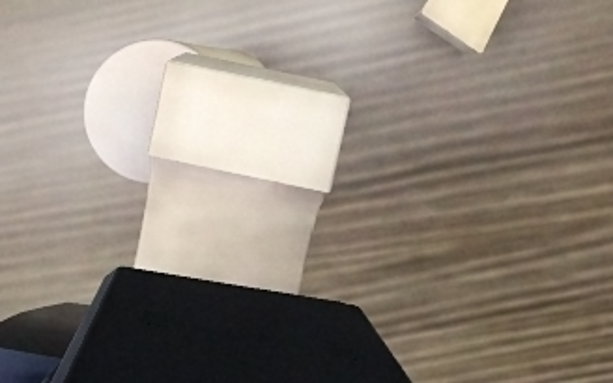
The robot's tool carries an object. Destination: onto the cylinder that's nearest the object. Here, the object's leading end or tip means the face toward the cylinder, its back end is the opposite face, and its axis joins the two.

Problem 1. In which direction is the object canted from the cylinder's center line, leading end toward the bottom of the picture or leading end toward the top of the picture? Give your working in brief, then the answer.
Leading end at (226, 225)
20 mm back along its center line: (221, 255)
If it were straight, that would be at (206, 250)
The difference has a component of 5.3 px toward the bottom of the picture
At about 6.0 px/mm, that's 5.3 / 6.0 = 0.9 mm
Its back end leans asin(0.9 / 20) = 3° that way, so its leading end points toward the top of the picture
Answer: up
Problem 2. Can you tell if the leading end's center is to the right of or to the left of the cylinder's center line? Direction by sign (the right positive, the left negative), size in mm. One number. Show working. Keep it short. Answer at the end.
Leading end at (226, 225), cylinder at (153, 112)
Gap along the axis ≈ 5.6 mm
Pushed straight on, it lands at (230, 220)
Its miss has a component of 77.4 px to the right
Scale that way ≈ 4.93 px/mm
Offset = 77.4 / 4.93 = 15.7 mm
Answer: 15.7
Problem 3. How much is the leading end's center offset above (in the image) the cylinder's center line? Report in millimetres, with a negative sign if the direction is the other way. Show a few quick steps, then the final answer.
Leading end at (226, 225), cylinder at (153, 112)
Gap along the axis ≈ 5.6 mm
Pushed straight on, it lands at (230, 220)
Its miss has a component of 106.2 px toward the bottom of the picture
Scale that way ≈ 5.01 px/mm
Offset = 106.2 / 5.01 = 21.2 mm
Answer: -21.2
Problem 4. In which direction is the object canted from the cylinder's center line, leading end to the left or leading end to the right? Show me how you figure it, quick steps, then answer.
Leading end at (226, 225)
20 mm back along its center line: (221, 255)
If it were straight, that would be at (206, 250)
The difference has a component of 14.5 px to the right
At about 5.95 px/mm, that's 14.5 / 5.95 = 2.4 mm
Its back end leans asin(2.4 / 20) = 7° that way, so its leading end points to the left
Answer: left
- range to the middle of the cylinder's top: 16.1 cm
